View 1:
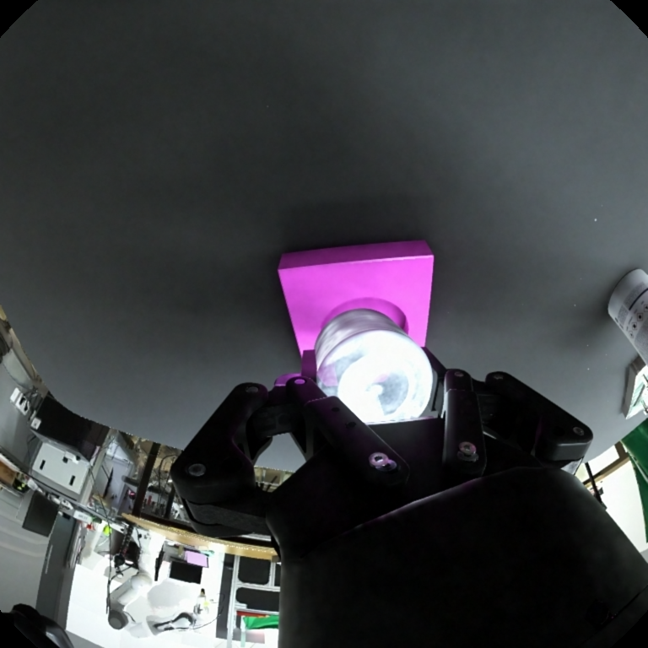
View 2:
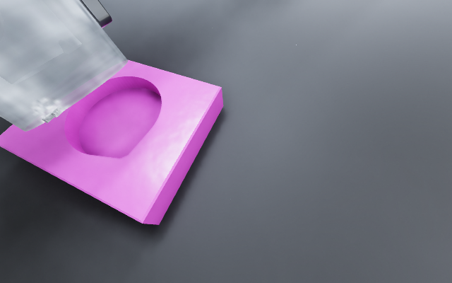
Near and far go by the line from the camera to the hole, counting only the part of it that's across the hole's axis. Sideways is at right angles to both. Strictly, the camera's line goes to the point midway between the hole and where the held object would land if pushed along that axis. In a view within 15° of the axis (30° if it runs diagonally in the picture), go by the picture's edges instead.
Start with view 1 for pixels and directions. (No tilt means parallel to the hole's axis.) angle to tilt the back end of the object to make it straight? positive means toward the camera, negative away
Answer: -27°
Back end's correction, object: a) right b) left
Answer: b
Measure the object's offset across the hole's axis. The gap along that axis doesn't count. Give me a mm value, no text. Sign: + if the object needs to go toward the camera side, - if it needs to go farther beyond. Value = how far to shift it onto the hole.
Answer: -2.7
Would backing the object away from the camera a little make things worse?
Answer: No
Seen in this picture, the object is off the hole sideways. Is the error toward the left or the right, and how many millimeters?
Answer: Toward the left, 4.1 mm
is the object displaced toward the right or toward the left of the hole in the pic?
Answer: toward the left
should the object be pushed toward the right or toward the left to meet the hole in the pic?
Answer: toward the right
